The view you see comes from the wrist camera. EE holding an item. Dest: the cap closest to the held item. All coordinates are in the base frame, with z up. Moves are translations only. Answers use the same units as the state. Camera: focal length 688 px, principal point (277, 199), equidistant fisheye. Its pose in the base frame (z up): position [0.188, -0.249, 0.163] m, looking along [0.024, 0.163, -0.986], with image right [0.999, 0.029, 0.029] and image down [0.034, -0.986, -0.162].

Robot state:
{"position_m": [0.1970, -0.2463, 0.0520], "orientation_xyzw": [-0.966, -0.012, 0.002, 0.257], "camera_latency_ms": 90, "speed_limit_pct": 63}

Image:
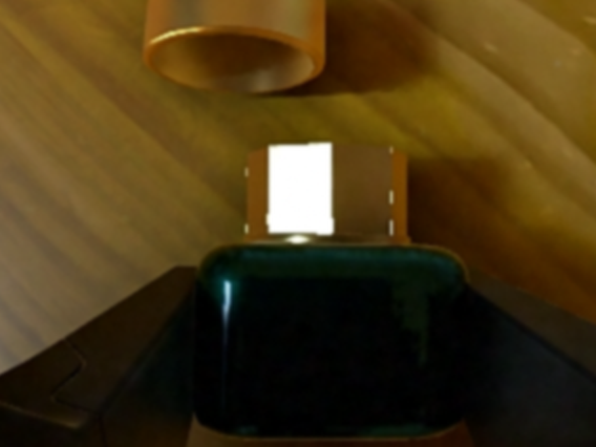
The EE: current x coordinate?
0.1970
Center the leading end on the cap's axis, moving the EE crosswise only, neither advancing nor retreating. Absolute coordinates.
[0.1812, -0.2463, 0.0505]
